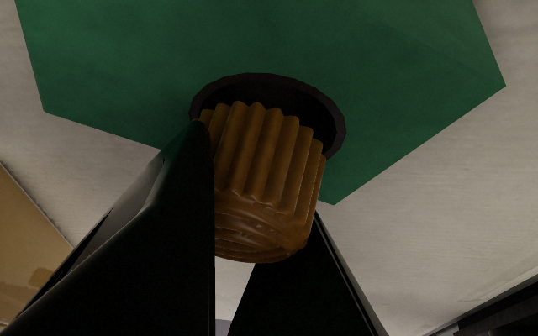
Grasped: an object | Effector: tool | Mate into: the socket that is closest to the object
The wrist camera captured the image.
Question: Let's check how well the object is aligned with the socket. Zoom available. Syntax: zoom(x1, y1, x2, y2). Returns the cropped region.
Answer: zoom(160, 20, 410, 270)
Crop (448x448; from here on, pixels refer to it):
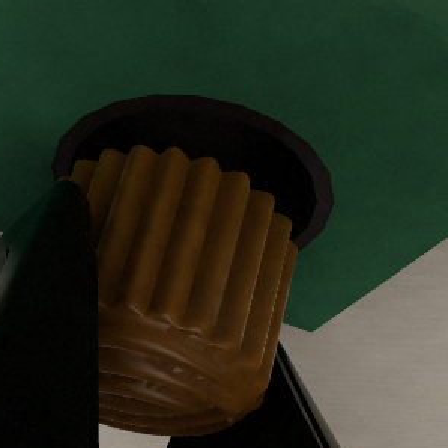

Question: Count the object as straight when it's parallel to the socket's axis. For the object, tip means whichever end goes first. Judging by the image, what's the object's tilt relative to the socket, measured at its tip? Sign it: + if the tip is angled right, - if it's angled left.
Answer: 5°

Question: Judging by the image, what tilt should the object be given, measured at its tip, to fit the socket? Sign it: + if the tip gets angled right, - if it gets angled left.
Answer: -5°

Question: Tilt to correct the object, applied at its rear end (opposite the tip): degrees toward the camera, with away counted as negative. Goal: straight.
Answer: -6°

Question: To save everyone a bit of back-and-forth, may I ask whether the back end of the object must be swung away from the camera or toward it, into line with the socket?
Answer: Away

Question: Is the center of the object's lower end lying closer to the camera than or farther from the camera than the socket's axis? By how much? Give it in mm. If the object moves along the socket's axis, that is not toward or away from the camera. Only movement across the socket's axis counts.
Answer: farther, 0.5 mm
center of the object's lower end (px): [172, 236]
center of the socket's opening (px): [191, 198]
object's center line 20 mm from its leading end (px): [129, 381]
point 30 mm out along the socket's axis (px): [152, 433]
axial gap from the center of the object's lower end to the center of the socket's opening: 5.9 mm
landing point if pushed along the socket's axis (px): [178, 199]
